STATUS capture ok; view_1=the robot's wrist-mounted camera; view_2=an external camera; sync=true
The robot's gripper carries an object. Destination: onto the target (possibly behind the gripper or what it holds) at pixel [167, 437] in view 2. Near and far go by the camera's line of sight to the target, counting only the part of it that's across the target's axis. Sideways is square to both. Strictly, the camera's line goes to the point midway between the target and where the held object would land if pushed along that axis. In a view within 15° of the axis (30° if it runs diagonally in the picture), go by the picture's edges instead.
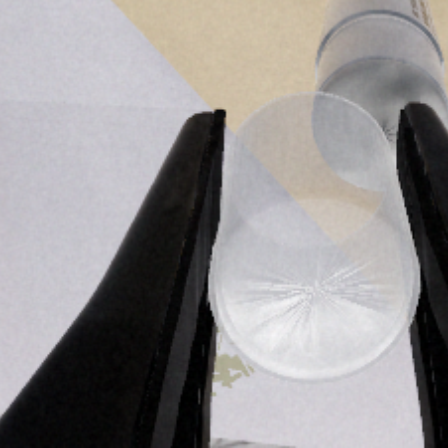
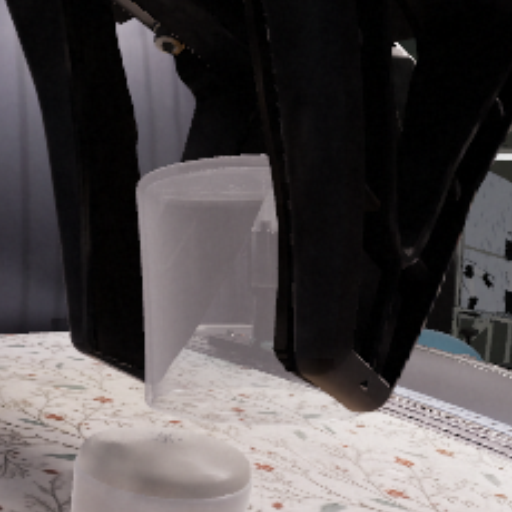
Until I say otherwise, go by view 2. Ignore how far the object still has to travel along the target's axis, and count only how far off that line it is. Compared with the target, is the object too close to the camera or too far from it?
Too close
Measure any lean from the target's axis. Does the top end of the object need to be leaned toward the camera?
Yes
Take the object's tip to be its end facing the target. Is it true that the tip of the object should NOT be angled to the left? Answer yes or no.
no
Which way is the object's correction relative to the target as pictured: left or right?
Left
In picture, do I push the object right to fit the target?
No
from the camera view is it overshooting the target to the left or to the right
to the right
